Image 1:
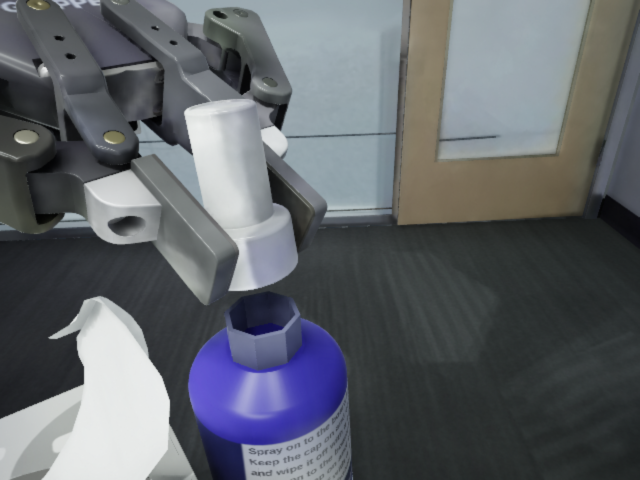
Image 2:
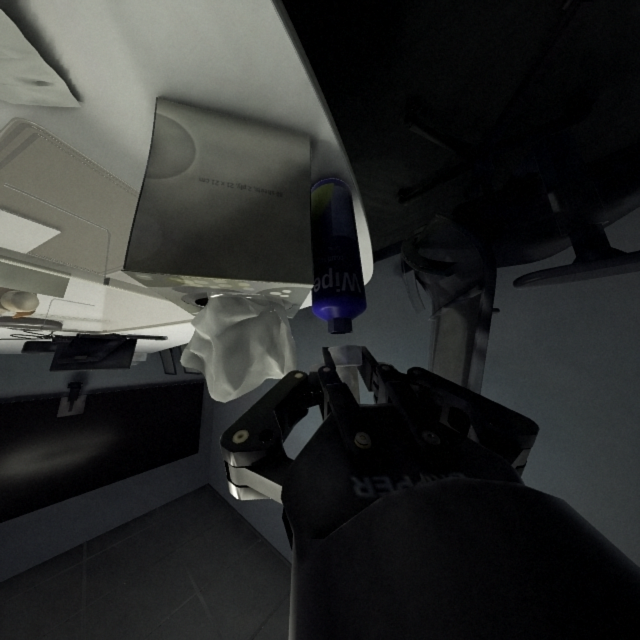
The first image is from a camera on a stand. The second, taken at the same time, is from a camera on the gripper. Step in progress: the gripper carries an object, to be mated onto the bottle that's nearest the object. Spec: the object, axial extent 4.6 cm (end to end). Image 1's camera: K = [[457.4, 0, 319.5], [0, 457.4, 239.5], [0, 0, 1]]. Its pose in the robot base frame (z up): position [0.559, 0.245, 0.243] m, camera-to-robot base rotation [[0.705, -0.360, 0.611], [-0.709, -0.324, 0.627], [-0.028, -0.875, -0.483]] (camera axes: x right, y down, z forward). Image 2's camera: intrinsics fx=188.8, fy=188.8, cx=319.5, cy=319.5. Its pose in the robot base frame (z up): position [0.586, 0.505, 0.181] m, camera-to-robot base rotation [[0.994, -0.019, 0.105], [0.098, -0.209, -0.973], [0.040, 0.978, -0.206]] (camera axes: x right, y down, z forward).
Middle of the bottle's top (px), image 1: (262, 313)
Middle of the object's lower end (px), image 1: (250, 265)
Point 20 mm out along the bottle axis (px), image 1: (255, 256)
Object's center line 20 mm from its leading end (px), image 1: (238, 202)
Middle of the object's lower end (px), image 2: (344, 347)
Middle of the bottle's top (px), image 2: (340, 332)
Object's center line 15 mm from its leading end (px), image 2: (345, 365)
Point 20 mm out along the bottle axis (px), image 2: (342, 354)
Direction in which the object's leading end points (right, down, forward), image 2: [-0.04, -0.96, 0.29]
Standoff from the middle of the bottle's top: 14 mm
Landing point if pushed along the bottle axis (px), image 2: (343, 331)
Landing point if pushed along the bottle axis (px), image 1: (254, 304)
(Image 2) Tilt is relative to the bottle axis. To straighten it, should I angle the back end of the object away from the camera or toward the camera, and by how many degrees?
Away from the camera, 5 degrees
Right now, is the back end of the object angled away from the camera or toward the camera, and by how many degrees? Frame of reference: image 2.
Toward the camera, 5 degrees
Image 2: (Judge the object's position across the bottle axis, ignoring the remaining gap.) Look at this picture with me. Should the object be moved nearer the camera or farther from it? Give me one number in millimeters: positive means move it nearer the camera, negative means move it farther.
-5 mm
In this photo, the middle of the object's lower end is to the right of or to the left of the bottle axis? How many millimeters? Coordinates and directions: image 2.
3 mm right
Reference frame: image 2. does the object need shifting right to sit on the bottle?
no
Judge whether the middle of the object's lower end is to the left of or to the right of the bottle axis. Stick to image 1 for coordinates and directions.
Left
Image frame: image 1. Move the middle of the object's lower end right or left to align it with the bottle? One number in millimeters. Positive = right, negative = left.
2
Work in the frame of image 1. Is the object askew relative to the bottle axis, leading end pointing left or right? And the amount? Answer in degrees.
3° right
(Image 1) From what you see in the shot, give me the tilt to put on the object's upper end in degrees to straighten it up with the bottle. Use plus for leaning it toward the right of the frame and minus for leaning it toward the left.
3°
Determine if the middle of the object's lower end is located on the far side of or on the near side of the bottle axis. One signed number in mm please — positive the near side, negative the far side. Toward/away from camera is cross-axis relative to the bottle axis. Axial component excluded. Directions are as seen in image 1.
-5
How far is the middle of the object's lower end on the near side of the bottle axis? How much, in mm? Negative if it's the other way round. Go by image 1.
-5
